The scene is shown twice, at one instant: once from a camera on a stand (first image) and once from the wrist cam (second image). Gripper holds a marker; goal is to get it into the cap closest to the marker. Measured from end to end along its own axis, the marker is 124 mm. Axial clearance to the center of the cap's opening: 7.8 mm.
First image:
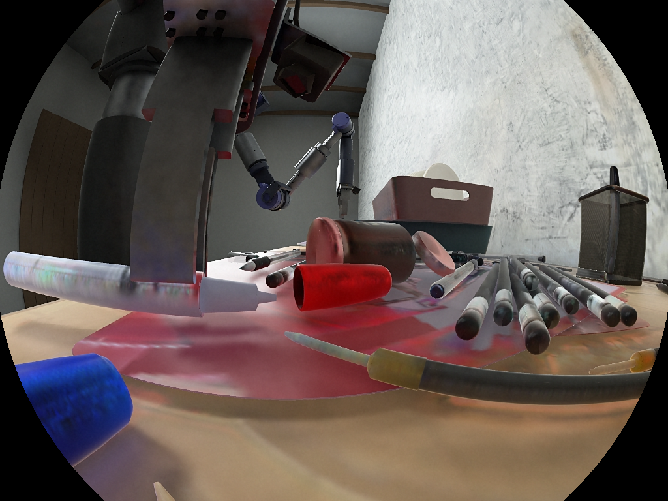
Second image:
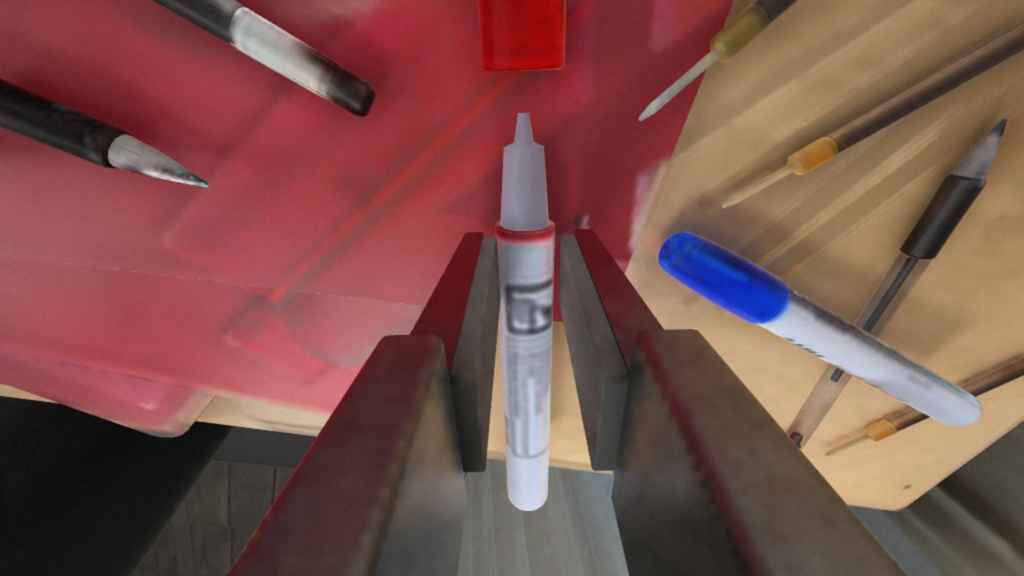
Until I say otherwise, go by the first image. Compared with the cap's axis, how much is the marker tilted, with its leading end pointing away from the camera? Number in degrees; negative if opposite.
-0.6
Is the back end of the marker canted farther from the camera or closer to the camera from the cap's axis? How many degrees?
0.6° farther
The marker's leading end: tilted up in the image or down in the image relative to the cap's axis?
Down
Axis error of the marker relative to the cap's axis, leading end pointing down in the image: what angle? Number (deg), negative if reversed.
4.8
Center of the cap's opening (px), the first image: [298, 288]
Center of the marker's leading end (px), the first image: [276, 297]
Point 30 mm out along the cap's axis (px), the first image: [208, 292]
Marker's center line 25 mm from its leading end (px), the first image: [201, 294]
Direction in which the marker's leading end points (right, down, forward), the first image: [0.92, 0.07, 0.38]
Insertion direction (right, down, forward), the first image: [0.92, -0.01, 0.40]
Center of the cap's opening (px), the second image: [523, 70]
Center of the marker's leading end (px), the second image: [523, 112]
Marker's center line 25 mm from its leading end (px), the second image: [523, 226]
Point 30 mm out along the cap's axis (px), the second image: [525, 217]
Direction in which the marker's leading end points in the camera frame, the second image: [-0.01, -0.90, -0.43]
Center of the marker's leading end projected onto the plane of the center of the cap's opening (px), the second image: [522, 70]
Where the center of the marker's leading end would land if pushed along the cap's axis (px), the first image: [298, 296]
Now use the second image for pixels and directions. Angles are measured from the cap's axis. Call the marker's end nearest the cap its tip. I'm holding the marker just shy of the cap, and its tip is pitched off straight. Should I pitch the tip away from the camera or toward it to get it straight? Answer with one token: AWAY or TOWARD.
TOWARD
